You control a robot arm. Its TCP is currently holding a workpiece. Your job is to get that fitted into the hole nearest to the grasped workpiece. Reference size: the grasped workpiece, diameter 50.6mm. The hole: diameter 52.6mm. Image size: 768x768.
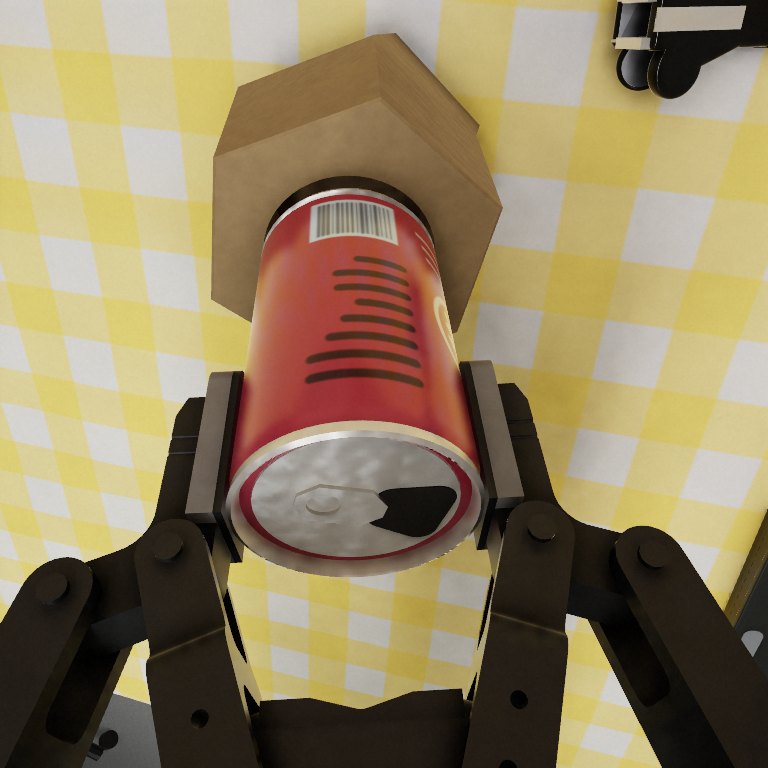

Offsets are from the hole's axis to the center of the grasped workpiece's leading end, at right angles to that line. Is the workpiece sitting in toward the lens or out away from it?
in
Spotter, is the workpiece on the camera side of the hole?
Yes
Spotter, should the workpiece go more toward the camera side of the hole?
No
